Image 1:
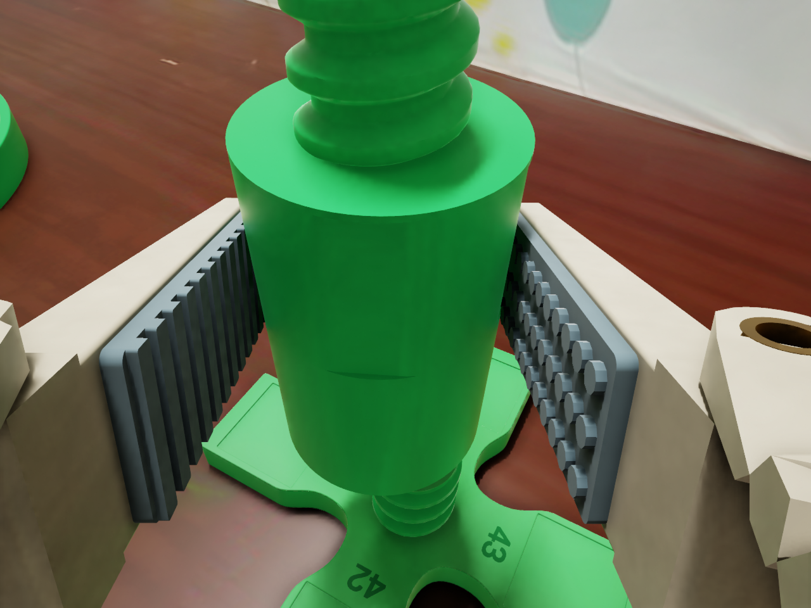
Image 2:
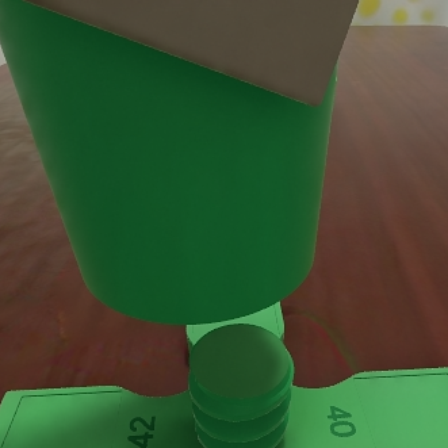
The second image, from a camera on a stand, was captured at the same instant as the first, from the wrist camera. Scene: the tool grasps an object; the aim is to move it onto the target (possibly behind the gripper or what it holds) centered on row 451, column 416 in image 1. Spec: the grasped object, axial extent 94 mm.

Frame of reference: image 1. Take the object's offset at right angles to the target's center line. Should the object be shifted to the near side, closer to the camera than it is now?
No
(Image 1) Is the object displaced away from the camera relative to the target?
No
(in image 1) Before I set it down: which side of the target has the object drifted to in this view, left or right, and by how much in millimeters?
Left, 8 millimeters
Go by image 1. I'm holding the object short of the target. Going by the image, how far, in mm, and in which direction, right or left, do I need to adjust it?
8 mm, right
